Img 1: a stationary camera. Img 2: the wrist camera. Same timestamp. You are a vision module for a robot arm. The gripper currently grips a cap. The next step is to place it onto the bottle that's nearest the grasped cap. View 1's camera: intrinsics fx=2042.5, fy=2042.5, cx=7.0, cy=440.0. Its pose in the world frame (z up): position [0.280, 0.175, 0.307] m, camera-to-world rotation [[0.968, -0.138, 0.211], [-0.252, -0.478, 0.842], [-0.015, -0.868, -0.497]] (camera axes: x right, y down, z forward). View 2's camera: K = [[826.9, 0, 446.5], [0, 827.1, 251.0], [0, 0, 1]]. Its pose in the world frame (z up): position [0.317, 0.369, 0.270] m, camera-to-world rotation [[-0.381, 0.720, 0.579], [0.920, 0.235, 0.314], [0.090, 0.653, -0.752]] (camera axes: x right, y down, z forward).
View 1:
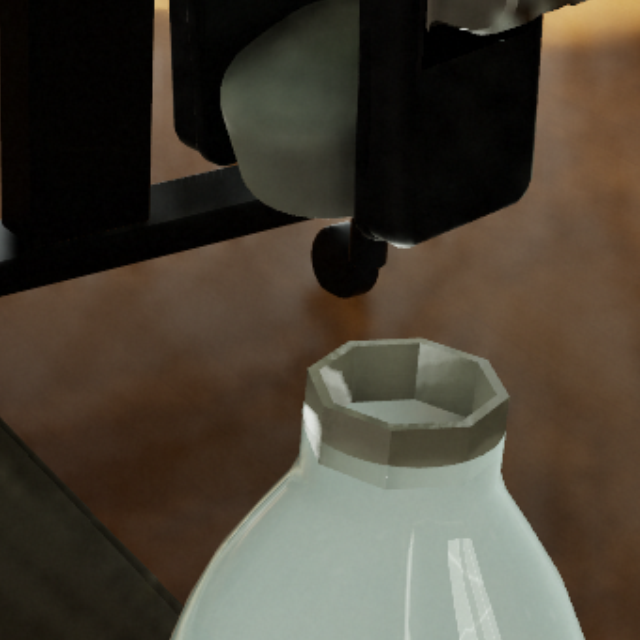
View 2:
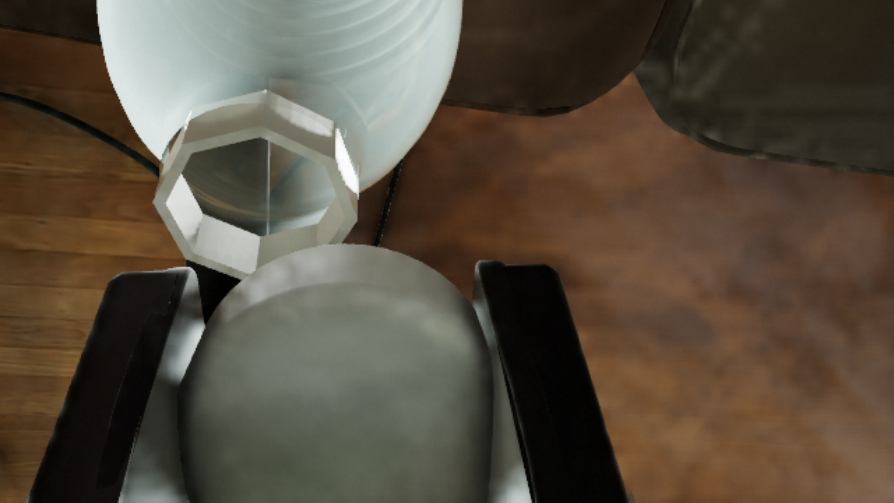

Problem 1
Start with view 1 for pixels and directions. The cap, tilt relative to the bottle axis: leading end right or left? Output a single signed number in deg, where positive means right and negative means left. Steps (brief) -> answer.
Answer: Leading end at (360, 140)
10 mm back along its center line: (342, 72)
If it were straight, that would be at (366, 60)
The difference has a component of 22.2 px left
At about 8.62 px/mm, that's 22.2 / 8.62 = 2.6 mm
Its rear end leans asin(2.6 / 10) = 15° that way, so its leading end points right
Answer: 15
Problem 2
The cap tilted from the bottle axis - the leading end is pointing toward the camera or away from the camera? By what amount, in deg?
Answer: Away, 16 degrees
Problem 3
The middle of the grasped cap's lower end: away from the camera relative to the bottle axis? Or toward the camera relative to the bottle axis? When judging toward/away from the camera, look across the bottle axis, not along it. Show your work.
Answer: View 1: leading end at (360, 140), bottle at (407, 381)
View 2: leading end at (347, 383), bottle at (257, 211)
Let g be the gap along the axis, d the offset away from view 1's camera, and s the offset to the right in view 1
s ≈ -8.0 mm
In view 1 it looks 28.4 mm out along the axis: 0.88 g + 0.47 d + 0.01 s = 28.4
In view 2 it looks 10.8 mm across the axis (right is positive): 0.83 d - 0.56 s = 10.8
Solving: g = 28.3 mm, d = 7.6 mm
Answer: Away
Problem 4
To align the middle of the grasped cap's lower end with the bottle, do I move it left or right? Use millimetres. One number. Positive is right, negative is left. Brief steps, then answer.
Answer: Leading end at (360, 140), bottle at (407, 381)
Gap along the axis ≈ 28.2 mm
Pushed straight on, it lands at (344, 348)
Its miss has a component of 64.9 px left
Scale that way ≈ 8.11 px/mm
Offset = 64.9 / 8.11 = 8.0 mm
Answer: 8.0
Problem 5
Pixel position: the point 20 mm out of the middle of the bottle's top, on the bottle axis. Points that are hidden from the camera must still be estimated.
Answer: (421, 232)
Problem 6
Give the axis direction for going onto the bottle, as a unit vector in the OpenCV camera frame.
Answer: [0.01, 0.87, 0.50]
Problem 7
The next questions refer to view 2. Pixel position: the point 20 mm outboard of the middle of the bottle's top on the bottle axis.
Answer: (241, 328)
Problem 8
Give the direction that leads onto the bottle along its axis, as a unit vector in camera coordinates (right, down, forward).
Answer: [-0.09, -0.65, 0.75]
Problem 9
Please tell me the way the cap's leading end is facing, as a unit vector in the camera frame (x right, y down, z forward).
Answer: [-0.09, -0.32, 0.94]
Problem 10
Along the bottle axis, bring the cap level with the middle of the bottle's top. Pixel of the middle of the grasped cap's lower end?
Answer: (347, 209)
